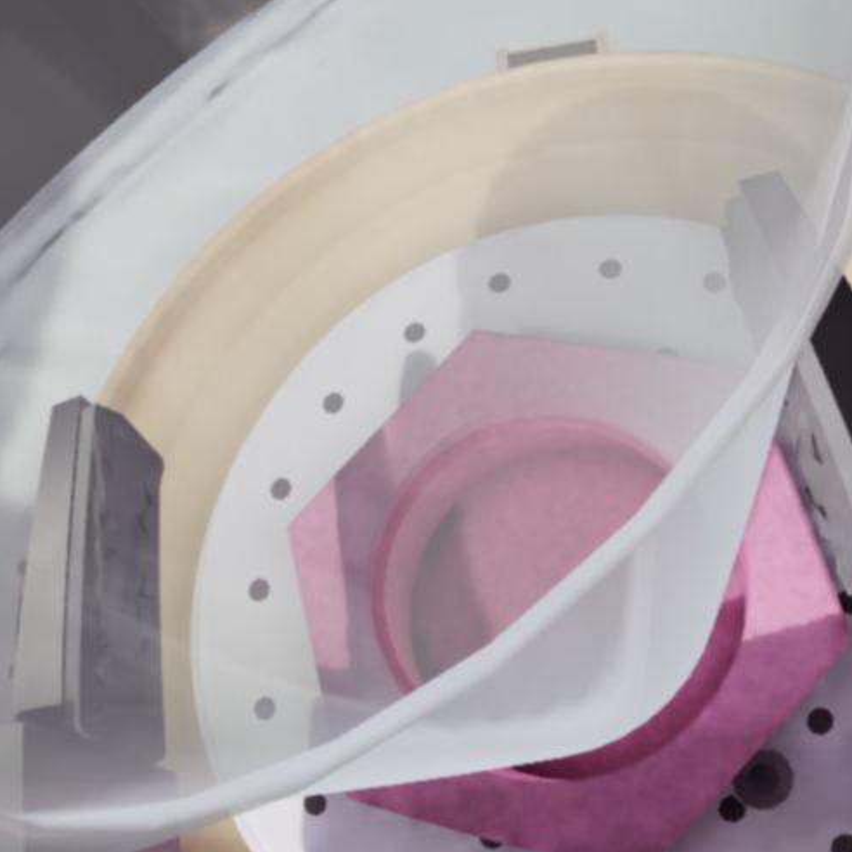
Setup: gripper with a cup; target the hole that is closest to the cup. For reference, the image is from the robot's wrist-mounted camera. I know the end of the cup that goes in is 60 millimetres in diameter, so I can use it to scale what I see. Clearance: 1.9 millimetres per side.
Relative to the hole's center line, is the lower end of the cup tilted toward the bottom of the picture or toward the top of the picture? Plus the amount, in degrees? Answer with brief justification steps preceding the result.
Lower end at (541, 580)
50 mm back along its center line: (439, 463)
If it were straight, that would be at (453, 482)
The difference has a component of 20.0 px toward the top of the picture
At about 8.97 px/mm, that's 20.0 / 8.97 = 2.2 mm
Its upper end leans asin(2.2 / 50) = 3° that way, so its lower end points toward the bottom of the picture
Answer: 3 deg down
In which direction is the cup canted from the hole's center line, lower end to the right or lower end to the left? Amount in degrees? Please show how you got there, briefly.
Lower end at (541, 580)
50 mm back along its center line: (439, 463)
If it were straight, that would be at (453, 482)
The difference has a component of 14.3 px to the left
At about 9.1 px/mm, that's 14.3 / 9.1 = 1.6 mm
Its upper end leans asin(1.6 / 50) = 2° that way, so its lower end points to the right
Answer: 2 deg right
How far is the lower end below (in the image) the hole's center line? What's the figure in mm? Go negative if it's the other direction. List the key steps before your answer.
Lower end at (541, 580), hole at (549, 581)
Gap along the axis ≈ 4.9 mm
Pushed straight in, it lands at (546, 586)
Its miss has a component of 4.6 px toward the bottom of the picture
Scale that way ≈ 6.07 px/mm
Offset = 4.6 / 6.07 = 0.8 mm
Answer: 0.8
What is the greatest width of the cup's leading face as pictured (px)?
347
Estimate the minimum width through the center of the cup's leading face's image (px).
326
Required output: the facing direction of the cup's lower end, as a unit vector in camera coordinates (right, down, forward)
[0.23, 0.36, 0.90]
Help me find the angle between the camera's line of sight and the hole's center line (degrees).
16
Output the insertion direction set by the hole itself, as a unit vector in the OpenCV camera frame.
[0.20, 0.32, 0.93]
